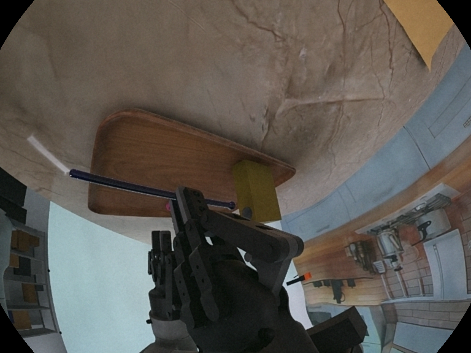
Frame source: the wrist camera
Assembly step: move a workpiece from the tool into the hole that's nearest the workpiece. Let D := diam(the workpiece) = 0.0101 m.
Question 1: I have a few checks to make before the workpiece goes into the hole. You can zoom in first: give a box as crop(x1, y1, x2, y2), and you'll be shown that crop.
crop(180, 170, 280, 270)
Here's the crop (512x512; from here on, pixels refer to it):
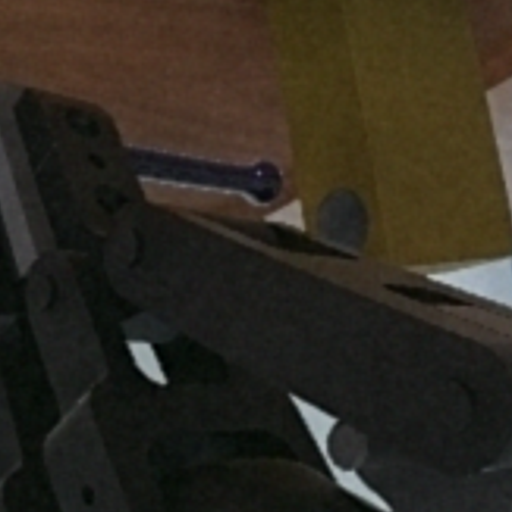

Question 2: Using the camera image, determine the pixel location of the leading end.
(274,184)

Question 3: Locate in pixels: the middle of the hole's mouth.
(341,222)

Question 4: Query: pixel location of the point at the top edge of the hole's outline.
(342,191)

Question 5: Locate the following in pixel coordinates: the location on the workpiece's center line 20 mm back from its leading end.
(206,174)

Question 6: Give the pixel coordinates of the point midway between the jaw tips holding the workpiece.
(23,158)

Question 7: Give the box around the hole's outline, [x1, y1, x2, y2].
[317, 191, 367, 254]

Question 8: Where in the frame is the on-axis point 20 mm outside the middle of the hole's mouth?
(281,223)

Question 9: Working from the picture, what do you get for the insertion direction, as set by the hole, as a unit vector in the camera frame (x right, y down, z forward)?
[0.69, 0.14, 0.71]

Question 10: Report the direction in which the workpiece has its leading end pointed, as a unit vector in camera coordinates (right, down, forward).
[0.67, 0.22, 0.71]

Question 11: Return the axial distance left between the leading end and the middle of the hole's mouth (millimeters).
20 mm

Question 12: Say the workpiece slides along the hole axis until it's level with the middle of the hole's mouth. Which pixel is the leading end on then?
(333,186)

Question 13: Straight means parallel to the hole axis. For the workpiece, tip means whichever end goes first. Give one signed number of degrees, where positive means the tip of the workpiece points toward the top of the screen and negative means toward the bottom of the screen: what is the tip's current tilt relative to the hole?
-4.6

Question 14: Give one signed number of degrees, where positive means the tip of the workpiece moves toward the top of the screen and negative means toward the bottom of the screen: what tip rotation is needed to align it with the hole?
4.6

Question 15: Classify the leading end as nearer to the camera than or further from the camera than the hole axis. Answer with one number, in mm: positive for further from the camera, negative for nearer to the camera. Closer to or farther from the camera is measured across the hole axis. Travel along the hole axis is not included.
3

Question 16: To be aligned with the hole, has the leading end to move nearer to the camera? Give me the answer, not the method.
yes
